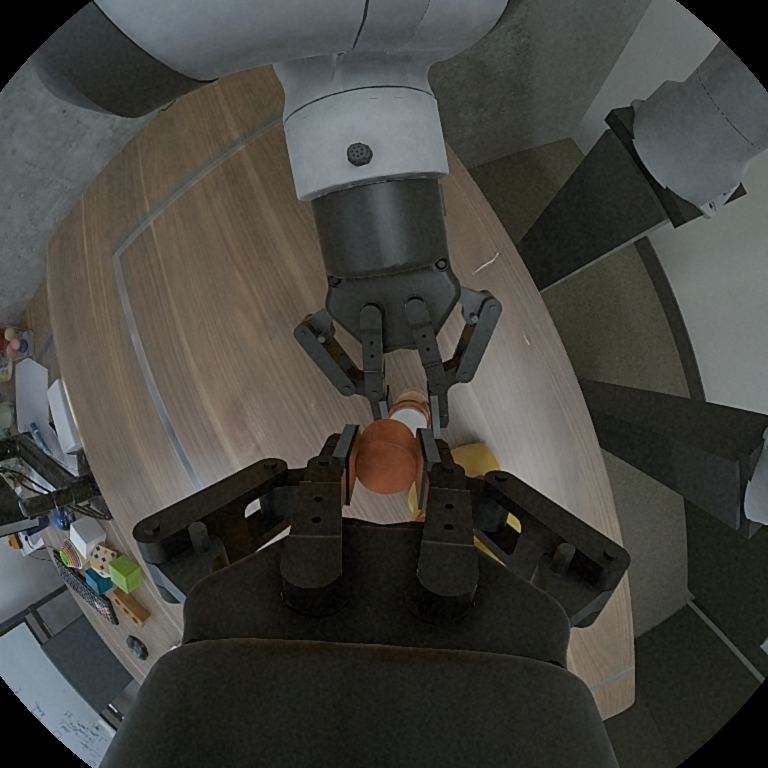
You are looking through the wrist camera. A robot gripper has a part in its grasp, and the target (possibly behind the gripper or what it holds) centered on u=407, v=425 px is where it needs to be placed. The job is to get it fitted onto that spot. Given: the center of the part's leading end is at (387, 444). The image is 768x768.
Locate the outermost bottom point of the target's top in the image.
(407, 444)
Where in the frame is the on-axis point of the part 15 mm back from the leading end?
(386, 458)
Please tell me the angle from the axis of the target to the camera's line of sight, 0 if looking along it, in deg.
13 degrees
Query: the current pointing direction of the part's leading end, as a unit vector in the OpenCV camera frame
[0.03, -0.26, 0.97]
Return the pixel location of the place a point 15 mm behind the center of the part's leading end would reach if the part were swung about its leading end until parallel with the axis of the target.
(383, 453)
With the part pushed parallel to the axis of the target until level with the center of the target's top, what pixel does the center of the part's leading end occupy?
(395, 428)
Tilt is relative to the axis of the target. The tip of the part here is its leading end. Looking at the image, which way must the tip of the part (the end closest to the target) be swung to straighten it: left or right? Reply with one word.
right
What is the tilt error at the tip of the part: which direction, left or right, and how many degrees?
Left, 6°
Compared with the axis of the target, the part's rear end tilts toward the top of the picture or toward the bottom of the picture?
down
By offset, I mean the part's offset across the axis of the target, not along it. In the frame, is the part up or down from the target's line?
It's down from the line in the frame.
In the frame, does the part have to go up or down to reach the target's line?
It has to go up in the frame.
